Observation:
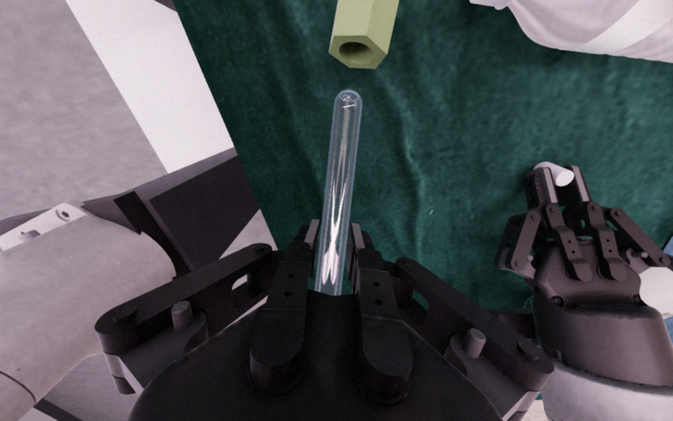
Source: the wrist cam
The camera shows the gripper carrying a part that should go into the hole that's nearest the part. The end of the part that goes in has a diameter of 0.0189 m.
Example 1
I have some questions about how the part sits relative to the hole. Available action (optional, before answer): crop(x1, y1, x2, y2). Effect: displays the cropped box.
crop(270, 20, 440, 190)
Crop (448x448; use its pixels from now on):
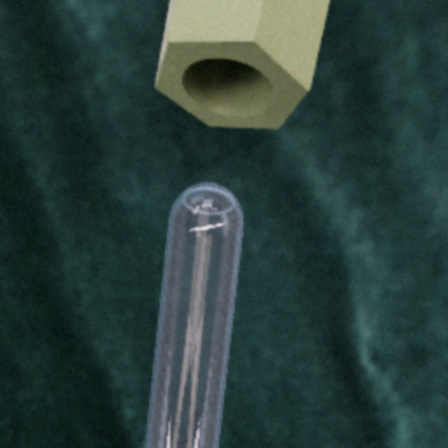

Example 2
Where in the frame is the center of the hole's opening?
(228, 89)

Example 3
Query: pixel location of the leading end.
(210, 187)

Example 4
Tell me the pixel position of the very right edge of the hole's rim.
(274, 100)

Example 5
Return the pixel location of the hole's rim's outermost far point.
(223, 114)

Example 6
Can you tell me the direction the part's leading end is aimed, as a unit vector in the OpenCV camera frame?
[0.11, -0.99, -0.06]

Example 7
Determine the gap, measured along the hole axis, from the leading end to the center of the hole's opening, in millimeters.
21.8 mm

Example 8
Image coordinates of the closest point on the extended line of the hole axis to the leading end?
(210, 184)

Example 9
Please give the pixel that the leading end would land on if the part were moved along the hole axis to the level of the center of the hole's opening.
(228, 93)

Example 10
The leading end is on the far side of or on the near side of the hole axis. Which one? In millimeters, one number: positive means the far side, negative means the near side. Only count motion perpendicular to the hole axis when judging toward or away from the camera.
1.7

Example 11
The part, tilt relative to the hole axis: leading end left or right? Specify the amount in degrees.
Left, 5°

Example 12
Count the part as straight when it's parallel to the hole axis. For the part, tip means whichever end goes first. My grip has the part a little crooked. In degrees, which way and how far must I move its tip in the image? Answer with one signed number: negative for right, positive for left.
-5°

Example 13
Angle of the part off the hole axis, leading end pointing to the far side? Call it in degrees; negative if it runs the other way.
6

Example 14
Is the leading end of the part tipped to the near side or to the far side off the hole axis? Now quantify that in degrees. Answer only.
Far side, 6°
